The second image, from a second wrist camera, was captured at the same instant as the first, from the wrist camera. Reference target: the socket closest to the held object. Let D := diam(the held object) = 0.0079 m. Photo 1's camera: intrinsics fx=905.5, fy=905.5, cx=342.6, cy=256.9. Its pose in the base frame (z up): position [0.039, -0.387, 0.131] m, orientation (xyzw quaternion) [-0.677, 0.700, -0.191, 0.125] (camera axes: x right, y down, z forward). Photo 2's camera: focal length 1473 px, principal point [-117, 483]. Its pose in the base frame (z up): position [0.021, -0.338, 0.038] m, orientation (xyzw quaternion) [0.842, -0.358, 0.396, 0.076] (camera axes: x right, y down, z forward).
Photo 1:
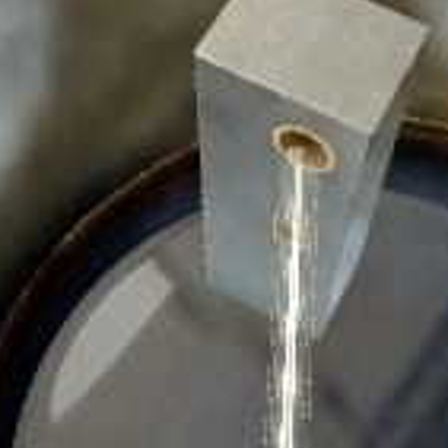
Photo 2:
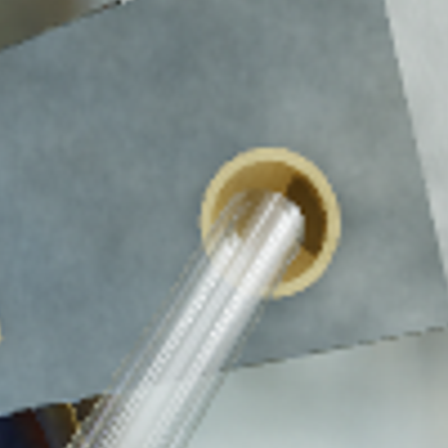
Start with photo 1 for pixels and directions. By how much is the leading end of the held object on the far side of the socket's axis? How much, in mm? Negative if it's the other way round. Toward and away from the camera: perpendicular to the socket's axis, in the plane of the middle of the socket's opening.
0
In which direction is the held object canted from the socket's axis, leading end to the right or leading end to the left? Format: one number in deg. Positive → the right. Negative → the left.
-22.9
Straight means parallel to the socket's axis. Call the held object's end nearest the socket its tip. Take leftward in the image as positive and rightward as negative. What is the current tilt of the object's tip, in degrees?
22.9°
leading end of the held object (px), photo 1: [300, 155]
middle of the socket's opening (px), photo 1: [303, 149]
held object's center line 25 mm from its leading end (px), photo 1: [294, 265]
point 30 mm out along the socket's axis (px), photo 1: [235, 267]
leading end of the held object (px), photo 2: [263, 225]
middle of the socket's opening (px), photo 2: [267, 223]
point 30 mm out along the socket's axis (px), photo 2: [103, 267]
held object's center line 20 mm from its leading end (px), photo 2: [192, 340]
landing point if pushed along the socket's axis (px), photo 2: [271, 223]
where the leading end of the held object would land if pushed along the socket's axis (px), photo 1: [304, 148]
